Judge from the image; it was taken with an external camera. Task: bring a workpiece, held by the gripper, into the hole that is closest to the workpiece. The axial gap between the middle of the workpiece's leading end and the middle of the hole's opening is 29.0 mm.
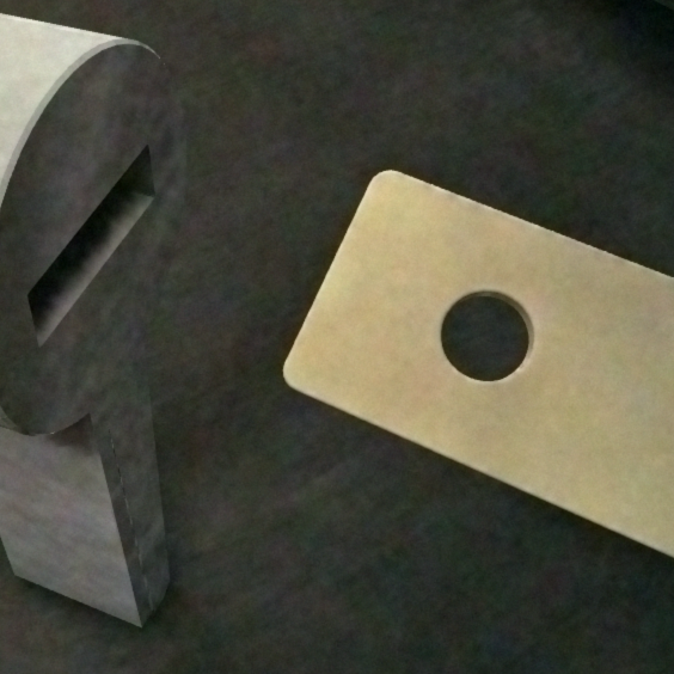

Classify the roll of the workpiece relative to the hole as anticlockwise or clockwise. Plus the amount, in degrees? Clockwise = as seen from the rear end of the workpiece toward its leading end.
39° anticlockwise
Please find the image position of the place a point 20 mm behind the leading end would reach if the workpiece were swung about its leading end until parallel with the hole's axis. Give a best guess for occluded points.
(497,321)
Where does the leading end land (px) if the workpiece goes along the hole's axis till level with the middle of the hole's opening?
(107,217)
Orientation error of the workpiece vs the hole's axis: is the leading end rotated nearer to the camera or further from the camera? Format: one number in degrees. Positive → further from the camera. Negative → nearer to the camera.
-12
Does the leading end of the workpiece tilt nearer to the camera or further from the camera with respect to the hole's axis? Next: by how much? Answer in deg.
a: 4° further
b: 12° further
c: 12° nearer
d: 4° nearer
c
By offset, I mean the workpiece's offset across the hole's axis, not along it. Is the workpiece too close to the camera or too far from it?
Too far
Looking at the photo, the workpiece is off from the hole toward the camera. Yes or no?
No
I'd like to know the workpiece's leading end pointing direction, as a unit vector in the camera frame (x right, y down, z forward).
[-0.89, -0.39, 0.24]
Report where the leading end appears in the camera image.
(325,275)
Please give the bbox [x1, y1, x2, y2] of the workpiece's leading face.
[276, 165, 372, 381]
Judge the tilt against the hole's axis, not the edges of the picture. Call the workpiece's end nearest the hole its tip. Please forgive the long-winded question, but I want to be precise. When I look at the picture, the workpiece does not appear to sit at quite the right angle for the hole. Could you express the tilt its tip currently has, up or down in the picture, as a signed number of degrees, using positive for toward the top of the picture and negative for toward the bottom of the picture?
+8°
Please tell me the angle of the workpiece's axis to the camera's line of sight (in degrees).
85
